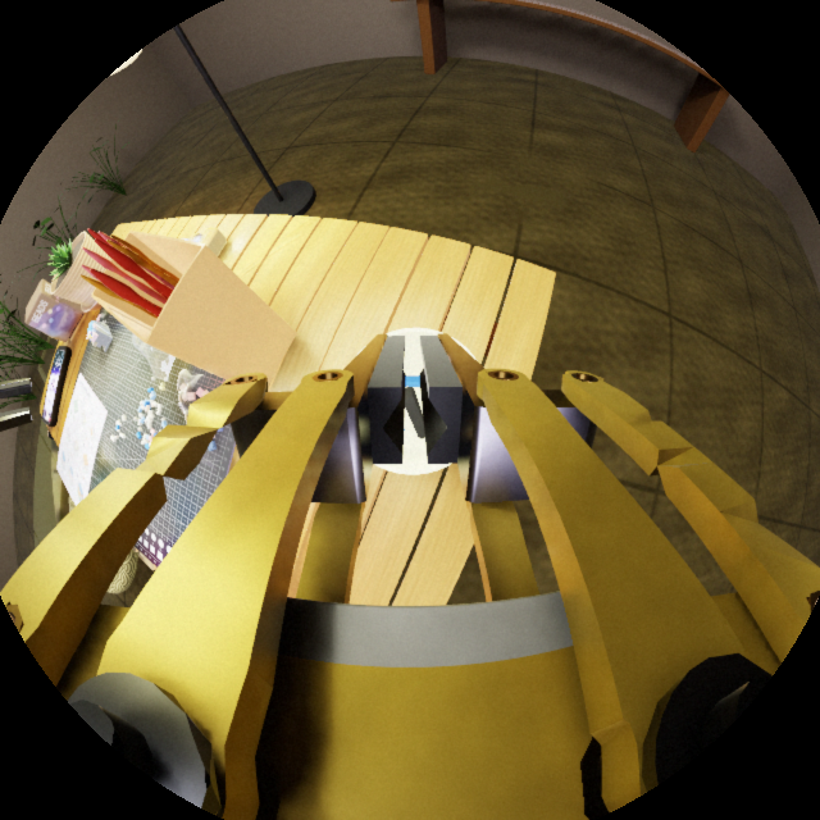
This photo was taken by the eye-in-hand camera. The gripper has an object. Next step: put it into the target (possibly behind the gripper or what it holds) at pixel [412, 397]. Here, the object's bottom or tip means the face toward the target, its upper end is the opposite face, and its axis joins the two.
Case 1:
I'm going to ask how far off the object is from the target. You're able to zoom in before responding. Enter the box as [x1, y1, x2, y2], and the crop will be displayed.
[310, 220, 620, 530]
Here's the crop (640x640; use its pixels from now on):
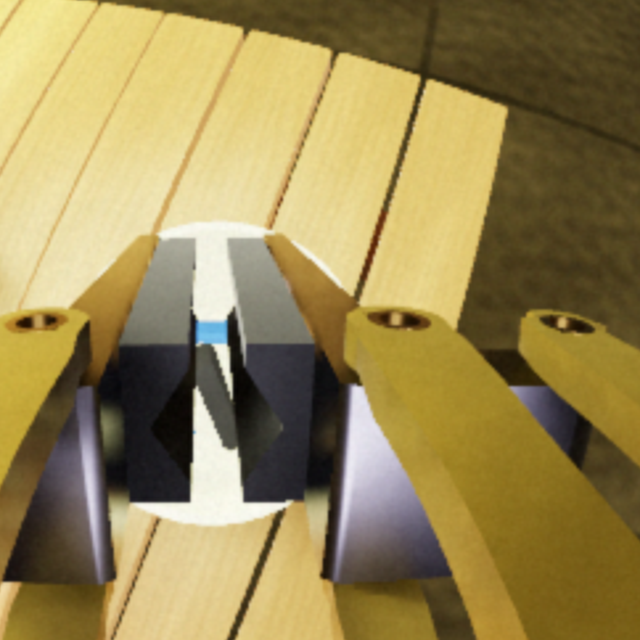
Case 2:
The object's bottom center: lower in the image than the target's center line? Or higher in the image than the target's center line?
lower
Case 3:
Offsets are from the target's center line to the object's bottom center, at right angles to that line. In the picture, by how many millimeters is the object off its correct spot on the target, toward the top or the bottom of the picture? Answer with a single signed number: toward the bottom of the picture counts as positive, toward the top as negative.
+5 mm
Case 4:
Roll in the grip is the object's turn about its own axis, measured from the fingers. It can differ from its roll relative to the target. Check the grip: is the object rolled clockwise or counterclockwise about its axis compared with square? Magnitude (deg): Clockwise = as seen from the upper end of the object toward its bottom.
clockwise, 1.0°
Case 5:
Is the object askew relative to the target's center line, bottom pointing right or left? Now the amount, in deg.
Can't tell exactly from this view: probably between 29.0° left and 7.0° right. A closer look or another angle would help.
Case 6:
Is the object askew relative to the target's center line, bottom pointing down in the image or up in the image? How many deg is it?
Unclear from this view: probably between 27.0° up and 10.0° down. A closer look or another angle would help.
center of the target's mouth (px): (211, 365)
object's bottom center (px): (211, 334)
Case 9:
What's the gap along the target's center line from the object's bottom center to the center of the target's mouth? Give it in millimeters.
Unclear when looking along the axis: about 52 to 73 mm. A look from the side would help.
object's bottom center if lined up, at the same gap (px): (186, 311)
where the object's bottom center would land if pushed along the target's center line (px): (229, 382)
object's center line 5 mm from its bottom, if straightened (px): (209, 328)
